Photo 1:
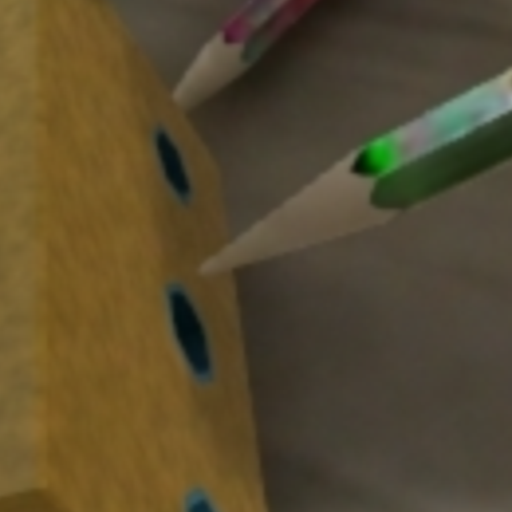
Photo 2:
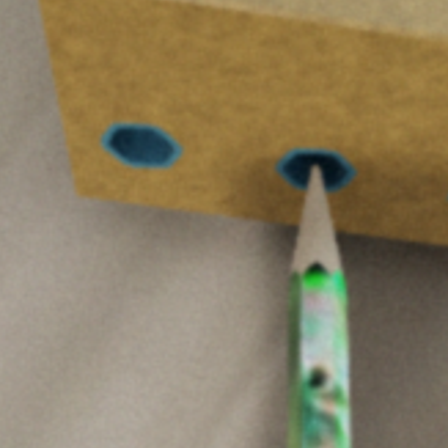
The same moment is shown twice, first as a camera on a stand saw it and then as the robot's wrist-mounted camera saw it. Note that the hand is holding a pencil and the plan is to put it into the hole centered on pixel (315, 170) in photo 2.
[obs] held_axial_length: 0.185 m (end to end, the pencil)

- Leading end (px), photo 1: x=201, y=272
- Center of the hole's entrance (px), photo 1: x=190, y=332
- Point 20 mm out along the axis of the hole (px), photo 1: x=381, y=277
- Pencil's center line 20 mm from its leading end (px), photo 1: x=388, y=177
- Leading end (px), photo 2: x=315, y=167
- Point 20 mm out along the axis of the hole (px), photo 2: x=304, y=295
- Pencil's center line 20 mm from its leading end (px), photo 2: x=317, y=290
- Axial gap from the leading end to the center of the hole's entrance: 5.3 mm
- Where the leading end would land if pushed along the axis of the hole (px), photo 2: x=318, y=133
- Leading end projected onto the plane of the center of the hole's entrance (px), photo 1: x=151, y=287
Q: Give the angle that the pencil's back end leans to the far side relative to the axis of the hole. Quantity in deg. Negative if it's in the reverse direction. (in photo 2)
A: -9
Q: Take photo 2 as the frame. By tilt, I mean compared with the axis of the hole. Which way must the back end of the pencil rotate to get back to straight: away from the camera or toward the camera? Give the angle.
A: Away from the camera, 9°
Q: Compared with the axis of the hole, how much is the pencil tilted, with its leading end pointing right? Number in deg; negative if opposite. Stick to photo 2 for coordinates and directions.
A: -5
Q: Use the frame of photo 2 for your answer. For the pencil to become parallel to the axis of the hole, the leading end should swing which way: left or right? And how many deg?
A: 5 degrees right
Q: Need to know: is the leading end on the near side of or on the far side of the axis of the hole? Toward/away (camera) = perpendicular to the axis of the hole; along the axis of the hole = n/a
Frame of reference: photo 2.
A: Near side
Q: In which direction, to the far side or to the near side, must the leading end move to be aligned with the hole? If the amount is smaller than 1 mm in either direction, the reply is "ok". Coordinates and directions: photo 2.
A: Far side
